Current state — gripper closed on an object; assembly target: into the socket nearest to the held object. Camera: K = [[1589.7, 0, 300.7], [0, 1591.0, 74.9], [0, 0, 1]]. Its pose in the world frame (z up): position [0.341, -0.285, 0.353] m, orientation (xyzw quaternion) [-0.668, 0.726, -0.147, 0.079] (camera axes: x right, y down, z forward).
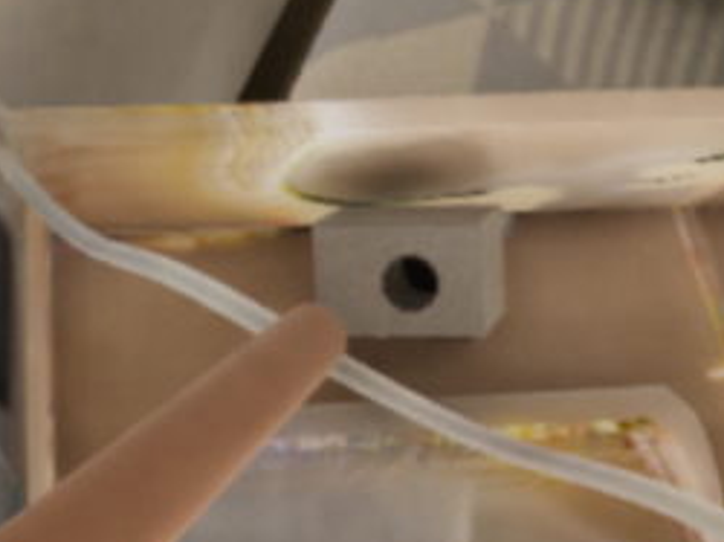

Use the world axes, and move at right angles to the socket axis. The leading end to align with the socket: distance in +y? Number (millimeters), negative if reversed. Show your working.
Move right ≈ -5.4 mm, along [-0.20, -0.92, 0.34]
Move down in the image ≈ 8.9 mm, along [-0.92, 0.06, -0.38]
y: -5.4 × -0.92 + 8.9 × 0.06 = 5.5 mm
Answer: 5.5
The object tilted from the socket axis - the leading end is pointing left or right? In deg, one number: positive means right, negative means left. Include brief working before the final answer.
Leading end at [311, 338]
50 mm back along its center line: [223, 418]
If it were straight, that would be at [176, 446]
The difference has a component of 46.0 px right
At about 9.32 px/mm, that's 46.0 / 9.32 = 4.9 mm
Its rear end leans asin(4.9 / 50) = 6° that way, so its leading end points left
Answer: -6
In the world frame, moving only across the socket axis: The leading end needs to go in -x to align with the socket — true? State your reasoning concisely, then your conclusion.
Move right ≈ -5.4 mm, along [-0.20, -0.92, 0.34]
Move down in the image ≈ 8.9 mm, along [-0.92, 0.06, -0.38]
x: -5.4 × -0.2 + 8.9 × -0.92 = -7.1 mm
Answer: Yes
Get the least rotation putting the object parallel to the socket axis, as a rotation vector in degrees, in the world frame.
[-6, -3, -1]
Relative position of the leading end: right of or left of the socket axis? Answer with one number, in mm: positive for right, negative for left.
5.4
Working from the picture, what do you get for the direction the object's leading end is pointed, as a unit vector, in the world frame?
[0.29, -0.29, -0.91]
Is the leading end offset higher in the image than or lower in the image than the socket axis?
Higher
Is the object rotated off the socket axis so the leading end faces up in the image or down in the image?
Down
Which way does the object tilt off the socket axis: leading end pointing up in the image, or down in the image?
Down
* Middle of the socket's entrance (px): [409, 283]
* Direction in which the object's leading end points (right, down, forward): [0.18, 0.00, 0.98]
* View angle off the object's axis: 14°
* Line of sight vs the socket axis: 17°
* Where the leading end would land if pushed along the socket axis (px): [438, 237]
